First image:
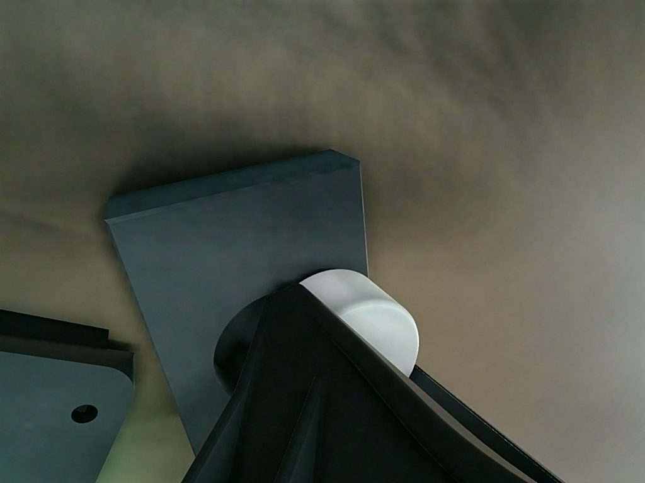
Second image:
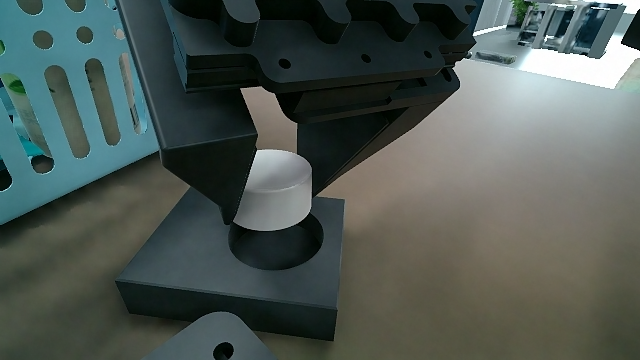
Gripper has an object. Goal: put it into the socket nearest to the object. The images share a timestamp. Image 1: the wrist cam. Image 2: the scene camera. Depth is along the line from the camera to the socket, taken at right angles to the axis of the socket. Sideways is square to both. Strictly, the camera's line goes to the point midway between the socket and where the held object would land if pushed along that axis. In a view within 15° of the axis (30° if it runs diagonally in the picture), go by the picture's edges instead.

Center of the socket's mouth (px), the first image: (283, 350)
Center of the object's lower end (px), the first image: (326, 329)
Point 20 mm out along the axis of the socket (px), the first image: (306, 394)
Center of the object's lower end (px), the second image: (269, 204)
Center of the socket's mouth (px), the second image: (276, 233)
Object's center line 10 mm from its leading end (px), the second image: (268, 186)
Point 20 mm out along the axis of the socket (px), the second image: (275, 196)
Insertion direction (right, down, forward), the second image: [-0.05, 0.84, 0.55]
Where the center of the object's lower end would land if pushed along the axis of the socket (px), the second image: (269, 213)
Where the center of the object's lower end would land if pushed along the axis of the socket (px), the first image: (319, 319)
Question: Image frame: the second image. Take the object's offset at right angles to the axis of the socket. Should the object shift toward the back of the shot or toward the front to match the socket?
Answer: Toward the front
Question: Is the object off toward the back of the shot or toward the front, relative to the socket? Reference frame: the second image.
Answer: Toward the back
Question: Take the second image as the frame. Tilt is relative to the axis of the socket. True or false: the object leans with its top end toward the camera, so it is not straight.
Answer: False
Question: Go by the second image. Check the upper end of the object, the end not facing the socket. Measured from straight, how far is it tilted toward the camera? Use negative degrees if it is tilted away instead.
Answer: -3°
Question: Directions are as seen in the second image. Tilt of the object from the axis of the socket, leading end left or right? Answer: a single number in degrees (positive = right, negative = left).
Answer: 0
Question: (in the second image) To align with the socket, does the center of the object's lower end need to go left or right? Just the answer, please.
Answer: Right
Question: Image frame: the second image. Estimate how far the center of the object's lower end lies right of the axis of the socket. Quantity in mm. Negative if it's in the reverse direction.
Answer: -2.8
